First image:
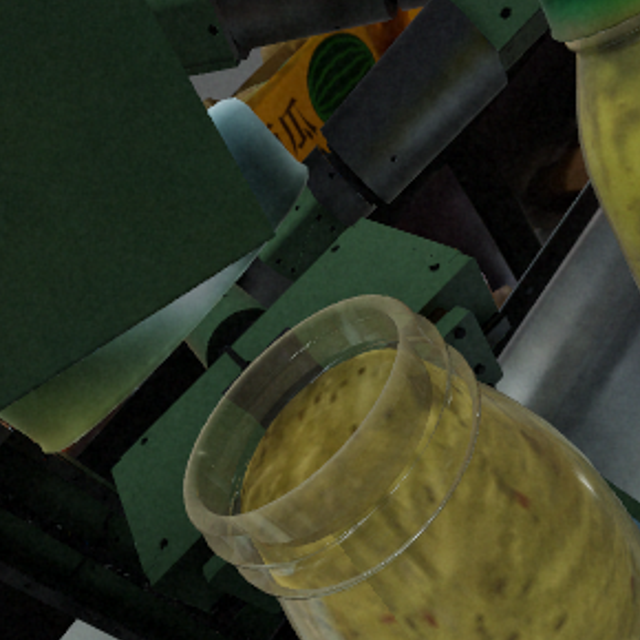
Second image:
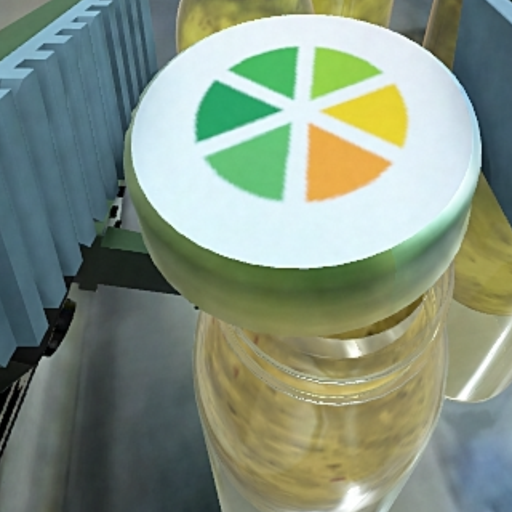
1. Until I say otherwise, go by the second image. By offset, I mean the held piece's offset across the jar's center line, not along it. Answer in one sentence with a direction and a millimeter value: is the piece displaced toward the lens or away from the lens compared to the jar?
It is displaced 2 mm toward the lens.

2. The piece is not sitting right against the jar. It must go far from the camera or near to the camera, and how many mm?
Far from the camera, by 2 mm.

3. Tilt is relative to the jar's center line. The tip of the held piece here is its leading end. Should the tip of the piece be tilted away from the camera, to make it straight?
No

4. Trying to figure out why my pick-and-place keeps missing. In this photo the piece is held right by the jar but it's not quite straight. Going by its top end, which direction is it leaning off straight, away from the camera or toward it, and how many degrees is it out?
Toward the camera, 3°

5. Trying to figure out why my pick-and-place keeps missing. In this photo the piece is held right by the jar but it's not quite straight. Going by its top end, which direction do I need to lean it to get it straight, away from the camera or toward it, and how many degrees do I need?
Away from the camera, 3°

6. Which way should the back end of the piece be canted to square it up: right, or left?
It should be canted right.

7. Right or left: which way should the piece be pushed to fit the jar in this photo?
It should be pushed to the right.

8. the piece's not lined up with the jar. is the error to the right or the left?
to the left

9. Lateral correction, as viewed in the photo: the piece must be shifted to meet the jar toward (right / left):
Right
